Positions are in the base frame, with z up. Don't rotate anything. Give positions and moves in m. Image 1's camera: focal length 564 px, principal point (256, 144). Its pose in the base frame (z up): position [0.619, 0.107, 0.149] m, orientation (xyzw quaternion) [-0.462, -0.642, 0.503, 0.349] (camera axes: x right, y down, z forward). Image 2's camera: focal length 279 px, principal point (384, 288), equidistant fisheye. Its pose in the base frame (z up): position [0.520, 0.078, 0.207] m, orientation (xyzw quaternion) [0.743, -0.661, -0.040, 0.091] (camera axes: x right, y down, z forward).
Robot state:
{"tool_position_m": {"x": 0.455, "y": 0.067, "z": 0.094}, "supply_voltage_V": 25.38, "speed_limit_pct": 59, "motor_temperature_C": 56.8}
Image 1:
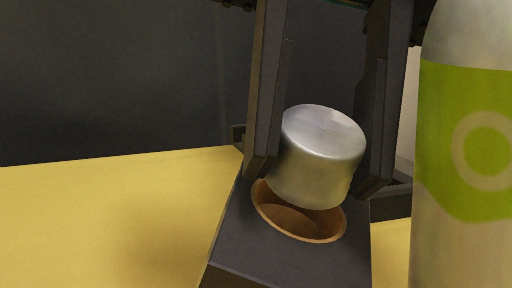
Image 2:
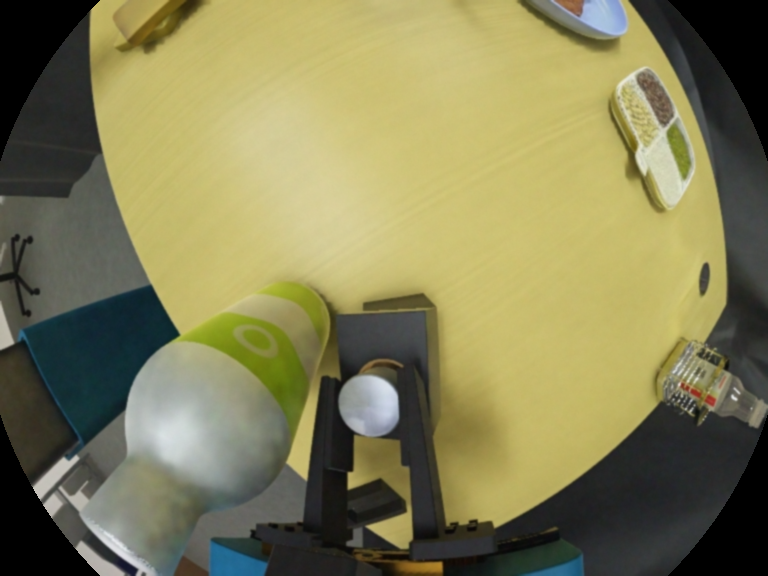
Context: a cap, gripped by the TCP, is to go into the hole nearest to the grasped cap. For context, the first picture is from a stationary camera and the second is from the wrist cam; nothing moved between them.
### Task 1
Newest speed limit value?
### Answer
59%
